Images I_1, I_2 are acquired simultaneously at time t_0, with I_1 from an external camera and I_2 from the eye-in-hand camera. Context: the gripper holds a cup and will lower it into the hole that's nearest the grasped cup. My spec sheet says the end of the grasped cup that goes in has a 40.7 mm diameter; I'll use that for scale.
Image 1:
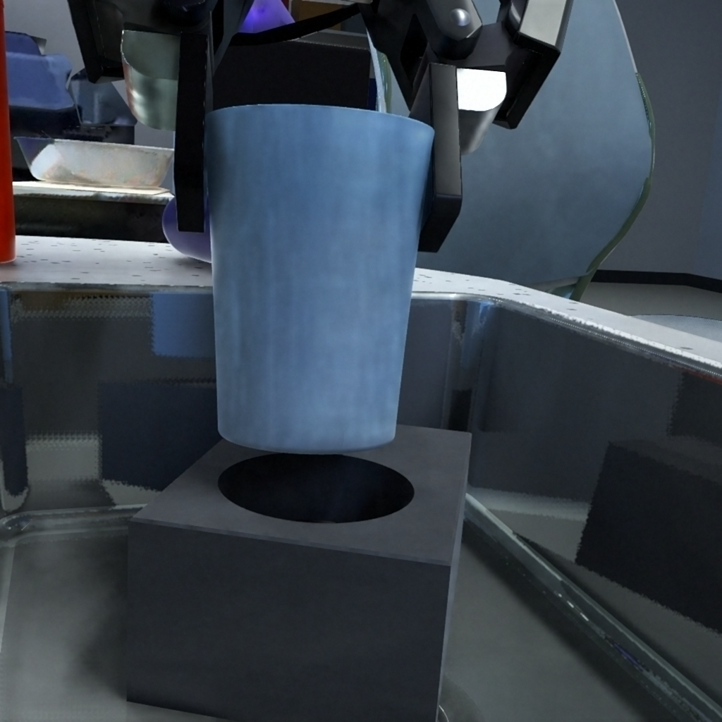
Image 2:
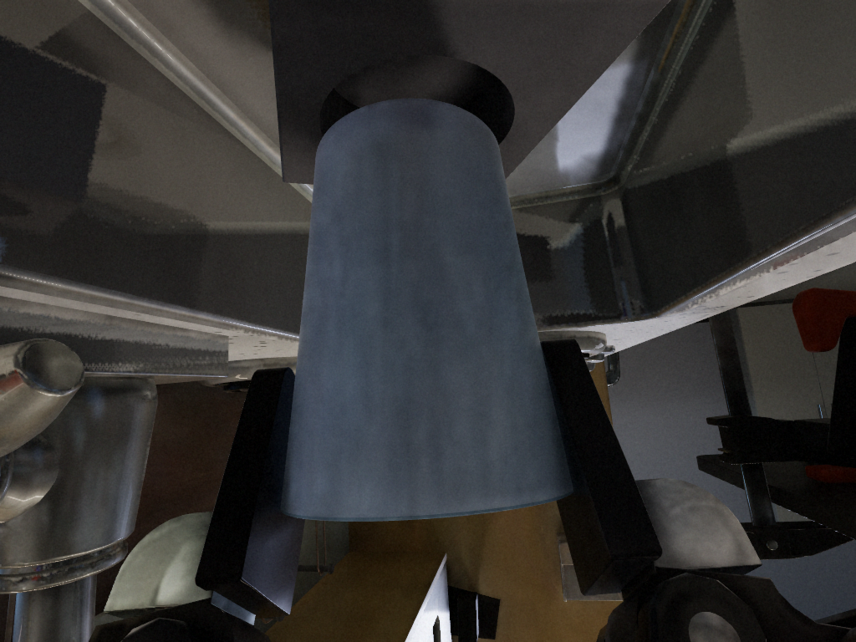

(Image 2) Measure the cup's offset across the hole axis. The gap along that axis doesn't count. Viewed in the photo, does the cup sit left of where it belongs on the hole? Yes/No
Yes

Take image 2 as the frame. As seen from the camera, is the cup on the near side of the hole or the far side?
near

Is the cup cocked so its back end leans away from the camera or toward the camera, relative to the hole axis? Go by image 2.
toward

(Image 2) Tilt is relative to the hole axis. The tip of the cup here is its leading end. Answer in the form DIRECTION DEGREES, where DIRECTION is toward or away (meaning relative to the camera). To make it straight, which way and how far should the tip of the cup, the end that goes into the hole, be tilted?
toward 6
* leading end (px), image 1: (306, 435)
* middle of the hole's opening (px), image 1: (316, 483)
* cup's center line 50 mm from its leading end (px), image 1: (316, 206)
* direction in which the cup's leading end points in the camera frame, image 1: [-0.05, 0.99, 0.11]
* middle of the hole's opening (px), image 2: (417, 128)
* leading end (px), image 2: (408, 163)
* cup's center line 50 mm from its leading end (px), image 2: (422, 398)
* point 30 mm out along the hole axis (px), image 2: (427, 256)
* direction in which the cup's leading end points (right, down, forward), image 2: [-0.06, -0.96, 0.27]
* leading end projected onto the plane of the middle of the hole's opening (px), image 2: (405, 121)
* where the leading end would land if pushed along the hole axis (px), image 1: (304, 478)

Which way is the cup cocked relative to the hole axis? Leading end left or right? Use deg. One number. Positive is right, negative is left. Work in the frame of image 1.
1
